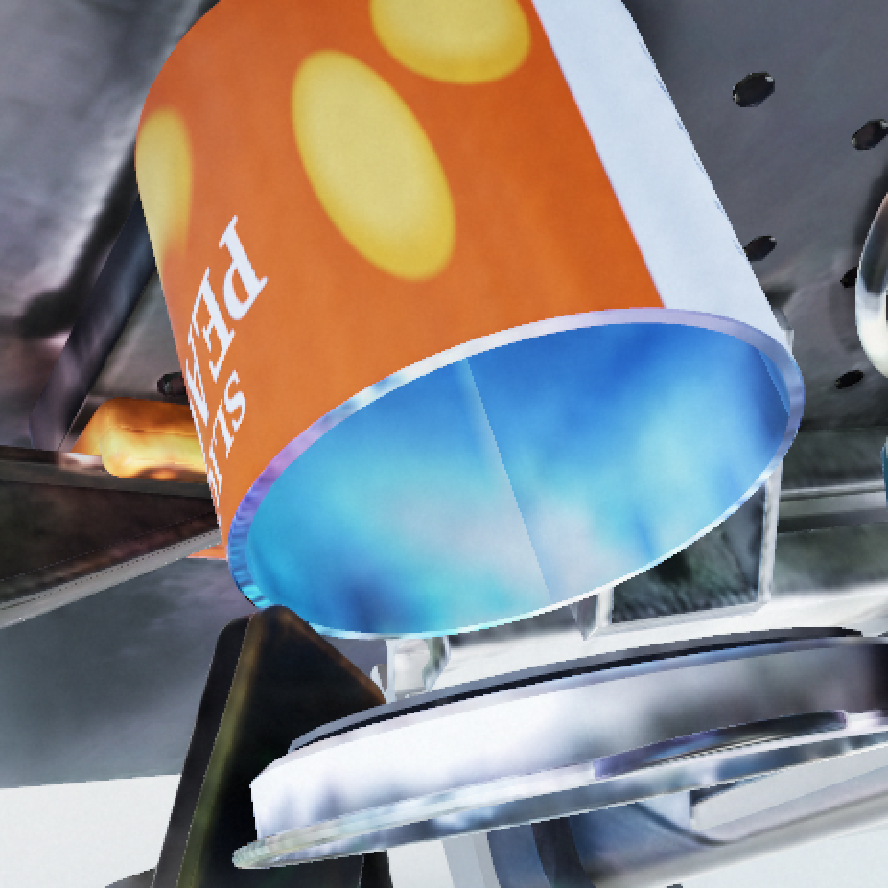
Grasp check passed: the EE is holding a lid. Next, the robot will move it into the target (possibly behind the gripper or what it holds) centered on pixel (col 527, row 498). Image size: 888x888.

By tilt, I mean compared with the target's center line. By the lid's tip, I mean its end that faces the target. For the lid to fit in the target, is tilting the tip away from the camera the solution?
Yes
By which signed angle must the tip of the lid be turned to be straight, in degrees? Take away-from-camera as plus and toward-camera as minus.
+11°
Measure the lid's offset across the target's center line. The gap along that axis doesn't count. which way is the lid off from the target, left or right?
left
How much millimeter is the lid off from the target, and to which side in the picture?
1.4 mm to the left
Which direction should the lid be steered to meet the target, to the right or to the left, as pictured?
It should be steered to the right.
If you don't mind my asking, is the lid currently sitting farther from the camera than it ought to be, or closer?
closer
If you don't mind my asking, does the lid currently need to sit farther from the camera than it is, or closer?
farther
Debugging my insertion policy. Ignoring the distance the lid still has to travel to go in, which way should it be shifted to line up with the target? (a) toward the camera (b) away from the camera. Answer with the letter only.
b
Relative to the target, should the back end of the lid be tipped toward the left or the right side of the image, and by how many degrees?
Toward the right side, 7 degrees
